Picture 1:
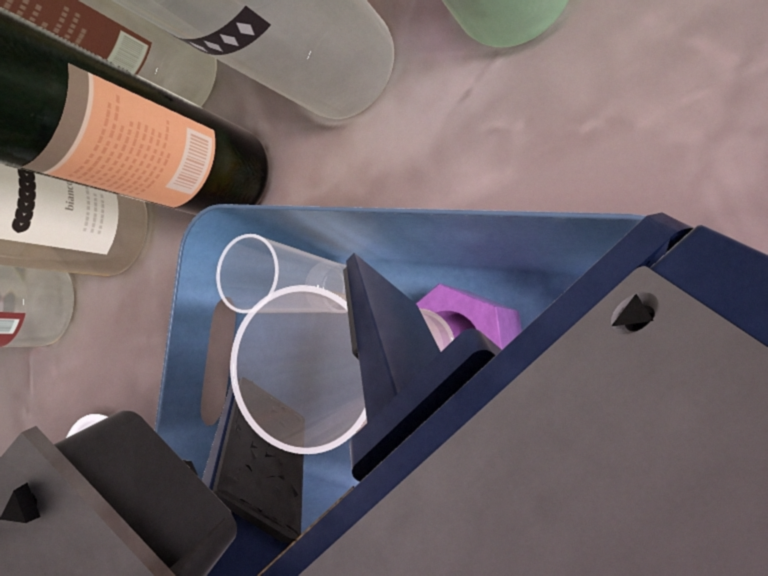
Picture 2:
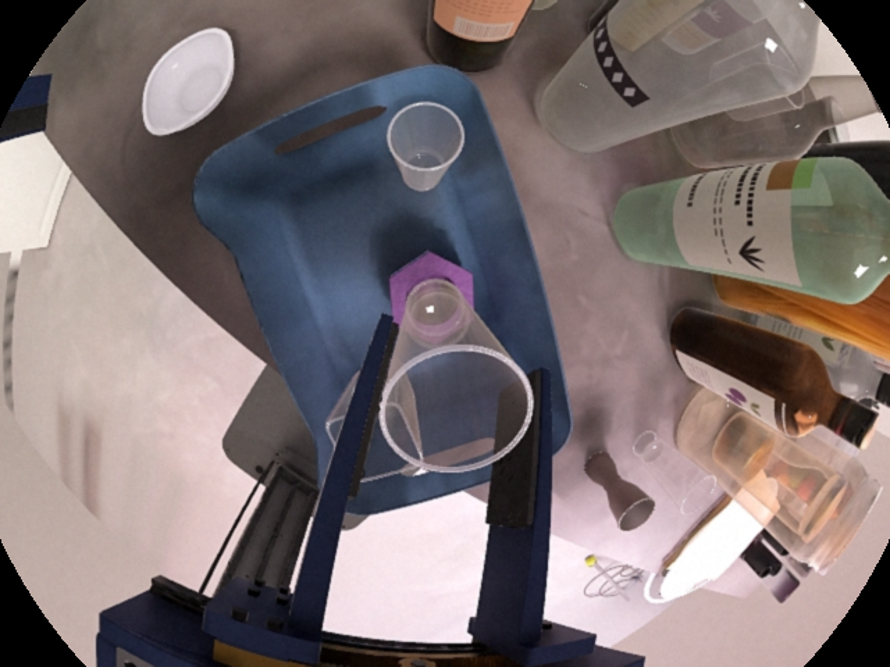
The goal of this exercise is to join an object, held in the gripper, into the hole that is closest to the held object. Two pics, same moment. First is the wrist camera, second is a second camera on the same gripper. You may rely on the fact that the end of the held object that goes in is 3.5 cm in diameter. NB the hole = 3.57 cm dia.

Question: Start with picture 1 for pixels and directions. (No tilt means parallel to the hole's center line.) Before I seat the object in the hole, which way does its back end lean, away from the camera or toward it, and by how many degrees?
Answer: Toward the camera, by 7 degrees.

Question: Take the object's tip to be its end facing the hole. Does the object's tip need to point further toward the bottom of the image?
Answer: Yes

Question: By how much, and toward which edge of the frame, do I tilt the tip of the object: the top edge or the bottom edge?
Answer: 3° toward the bottom edge
